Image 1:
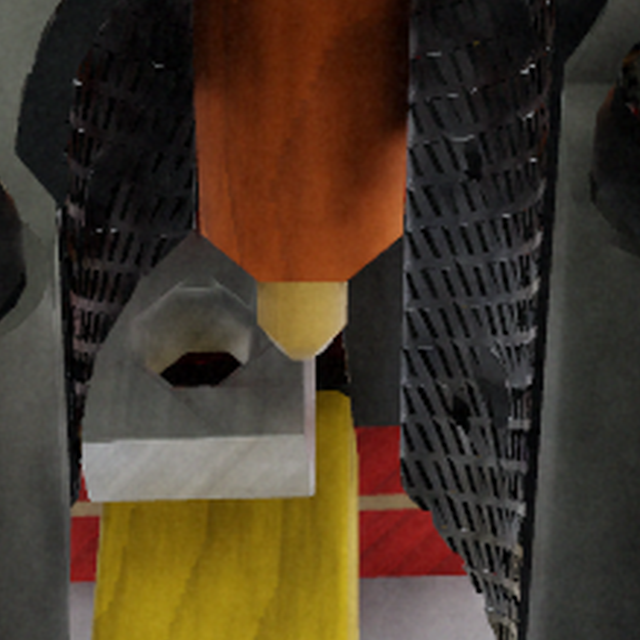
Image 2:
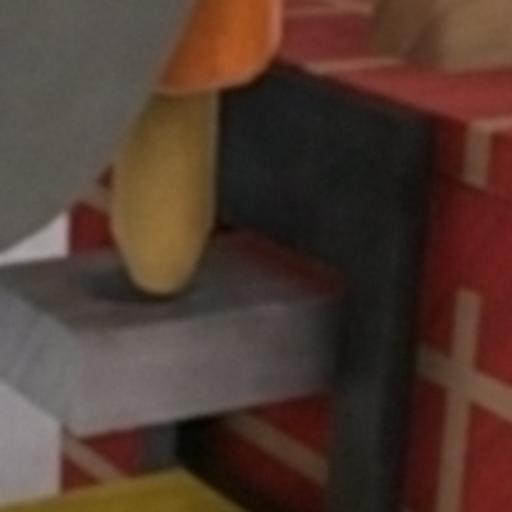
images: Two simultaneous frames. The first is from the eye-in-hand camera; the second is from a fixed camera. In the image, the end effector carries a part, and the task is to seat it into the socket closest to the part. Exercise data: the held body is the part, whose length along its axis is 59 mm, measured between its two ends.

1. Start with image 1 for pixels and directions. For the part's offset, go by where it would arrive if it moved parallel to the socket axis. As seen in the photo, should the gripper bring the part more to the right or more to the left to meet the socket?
It should bring it more to the left.
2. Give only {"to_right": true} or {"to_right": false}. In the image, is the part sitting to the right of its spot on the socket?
{"to_right": true}
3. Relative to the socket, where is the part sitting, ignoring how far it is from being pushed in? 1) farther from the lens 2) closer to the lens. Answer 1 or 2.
2
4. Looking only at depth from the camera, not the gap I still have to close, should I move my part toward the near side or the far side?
Toward the far side.
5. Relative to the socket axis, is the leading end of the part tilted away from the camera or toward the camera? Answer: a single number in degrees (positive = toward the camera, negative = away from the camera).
-5.4
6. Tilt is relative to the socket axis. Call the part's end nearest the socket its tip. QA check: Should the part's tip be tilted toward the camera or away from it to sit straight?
The tip should be tilted 5.4° toward the camera.
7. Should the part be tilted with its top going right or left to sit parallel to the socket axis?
left
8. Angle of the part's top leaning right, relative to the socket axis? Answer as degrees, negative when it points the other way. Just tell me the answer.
4.2
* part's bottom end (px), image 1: [301, 342]
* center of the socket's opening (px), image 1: [195, 337]
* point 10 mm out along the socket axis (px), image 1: [179, 243]
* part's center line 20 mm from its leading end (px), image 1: [301, 162]
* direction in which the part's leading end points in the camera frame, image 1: [0.06, 0.70, 0.71]
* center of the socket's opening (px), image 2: [137, 283]
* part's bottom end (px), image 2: [161, 283]
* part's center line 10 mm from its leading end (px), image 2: [164, 137]
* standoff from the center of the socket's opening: 2.7 mm
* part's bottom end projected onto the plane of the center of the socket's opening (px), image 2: [159, 323]
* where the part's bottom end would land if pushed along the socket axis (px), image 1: [305, 367]
